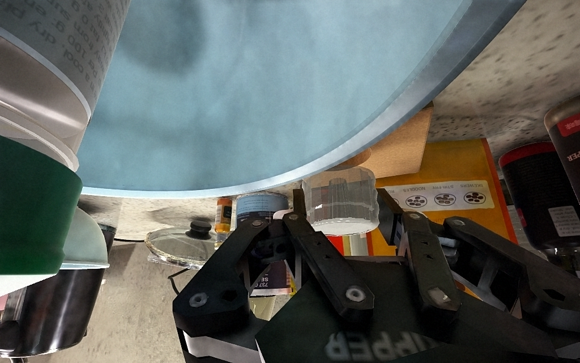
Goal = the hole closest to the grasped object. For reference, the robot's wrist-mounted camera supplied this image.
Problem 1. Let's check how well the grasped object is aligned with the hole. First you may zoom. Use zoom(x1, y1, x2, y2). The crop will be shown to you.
zoom(270, 90, 440, 260)
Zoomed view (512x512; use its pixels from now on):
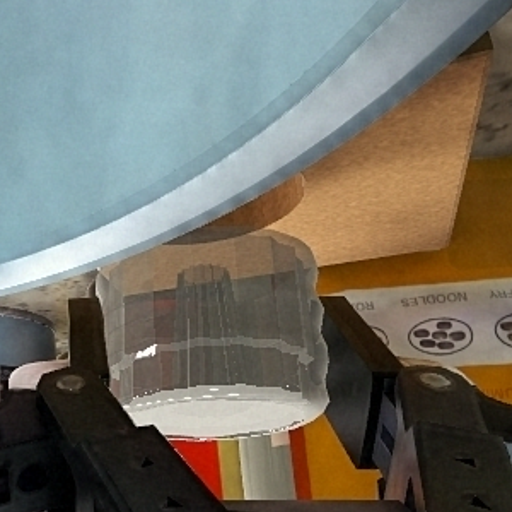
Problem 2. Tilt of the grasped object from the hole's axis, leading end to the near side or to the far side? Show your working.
Leading end at x=203, y=272
30 mm back along its center line: x=213, y=399
If it were straight, that would be at x=215, y=400
The difference has a component of 1.0 px to the near side
At about 0.93 px/mm, that's 1.0 / 0.93 = 1.1 mm
Its tail end leans asin(1.1 / 30) = 2° that way, so its leading end points to the far side
Answer: far side
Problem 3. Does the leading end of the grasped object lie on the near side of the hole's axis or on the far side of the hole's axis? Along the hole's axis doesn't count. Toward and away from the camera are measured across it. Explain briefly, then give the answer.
Leading end at x=203, y=272, hole at x=196, y=203
Gap along the axis ≈ 19.5 mm
Pushed straight in, it lands at x=195, y=198
Its miss has a component of 4.9 px to the near side
Scale that way ≈ 1.84 px/mm
Offset = 4.9 / 1.84 = 2.7 mm
Answer: near side
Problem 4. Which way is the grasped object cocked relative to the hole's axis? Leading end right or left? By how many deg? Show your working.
Leading end at x=203, y=272
30 mm back along its center line: x=213, y=399
If it were straight, that would be at x=215, y=400
The difference has a component of 1.8 px left
At about 4.67 px/mm, that's 1.8 / 4.67 = 0.4 mm
Its tail end leans asin(0.4 / 30) = 1° that way, so its leading end points right
Answer: right, 1°
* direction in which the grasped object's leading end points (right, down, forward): [0.00, -0.92, 0.40]
